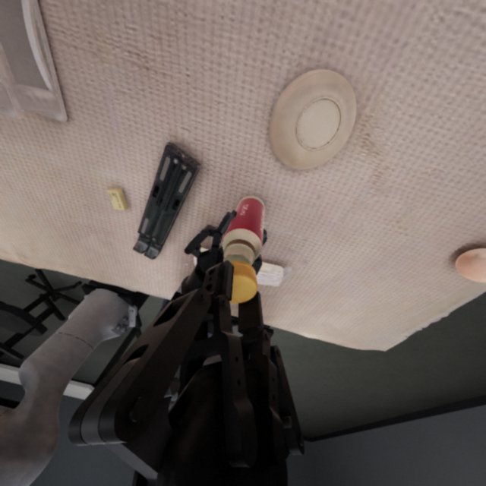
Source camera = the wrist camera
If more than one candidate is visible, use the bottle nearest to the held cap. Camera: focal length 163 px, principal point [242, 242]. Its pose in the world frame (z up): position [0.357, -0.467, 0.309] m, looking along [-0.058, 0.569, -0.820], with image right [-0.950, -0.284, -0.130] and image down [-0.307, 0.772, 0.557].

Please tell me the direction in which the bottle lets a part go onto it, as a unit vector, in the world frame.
[0.00, 0.00, -1.00]
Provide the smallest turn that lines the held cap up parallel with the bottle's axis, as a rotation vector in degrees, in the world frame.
[-3, 10, 0]
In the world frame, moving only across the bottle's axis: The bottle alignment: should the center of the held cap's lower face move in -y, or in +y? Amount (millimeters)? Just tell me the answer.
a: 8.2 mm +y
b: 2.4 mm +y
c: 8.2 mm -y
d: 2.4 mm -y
a
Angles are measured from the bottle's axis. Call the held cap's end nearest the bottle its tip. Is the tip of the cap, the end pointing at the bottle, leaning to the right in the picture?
No
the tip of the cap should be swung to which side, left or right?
right
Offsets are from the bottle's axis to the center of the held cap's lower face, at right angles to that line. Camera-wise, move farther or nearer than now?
Farther
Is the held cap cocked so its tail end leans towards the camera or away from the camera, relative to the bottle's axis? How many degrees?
2 deg towards
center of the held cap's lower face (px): [236, 276]
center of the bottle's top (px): [237, 264]
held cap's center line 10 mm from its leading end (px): [236, 284]
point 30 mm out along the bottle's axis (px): [232, 284]
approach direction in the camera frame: [0.13, -0.56, 0.82]
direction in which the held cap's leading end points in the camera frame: [-0.06, -0.56, 0.83]
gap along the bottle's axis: 25.3 mm
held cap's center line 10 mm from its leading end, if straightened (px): [234, 283]
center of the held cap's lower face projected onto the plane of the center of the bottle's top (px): [239, 259]
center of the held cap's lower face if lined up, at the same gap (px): [233, 281]
